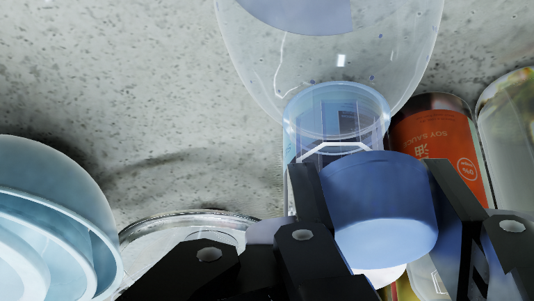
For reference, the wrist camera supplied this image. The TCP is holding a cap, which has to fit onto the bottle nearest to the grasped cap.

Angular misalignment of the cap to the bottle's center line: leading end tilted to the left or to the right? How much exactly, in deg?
Left, 2 deg
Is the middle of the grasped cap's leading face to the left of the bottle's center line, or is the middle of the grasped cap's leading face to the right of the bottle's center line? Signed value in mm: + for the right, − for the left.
7.6
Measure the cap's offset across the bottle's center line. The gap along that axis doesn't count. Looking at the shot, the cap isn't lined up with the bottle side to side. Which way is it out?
Right
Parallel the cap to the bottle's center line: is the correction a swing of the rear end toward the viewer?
Yes
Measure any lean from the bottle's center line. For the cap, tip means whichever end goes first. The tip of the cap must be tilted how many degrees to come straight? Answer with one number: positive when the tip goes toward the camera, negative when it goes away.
-4°
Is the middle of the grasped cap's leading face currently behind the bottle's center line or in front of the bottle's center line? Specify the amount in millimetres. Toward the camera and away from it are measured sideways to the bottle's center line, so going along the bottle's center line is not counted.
Behind, 1.9 mm
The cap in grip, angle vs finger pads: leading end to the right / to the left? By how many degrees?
Right, 1 deg
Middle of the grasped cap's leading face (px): (369, 182)
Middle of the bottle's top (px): (339, 169)
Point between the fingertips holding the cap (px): (365, 193)
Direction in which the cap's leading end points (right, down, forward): [-0.03, -0.82, 0.58]
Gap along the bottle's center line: 3.6 mm
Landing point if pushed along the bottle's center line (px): (368, 171)
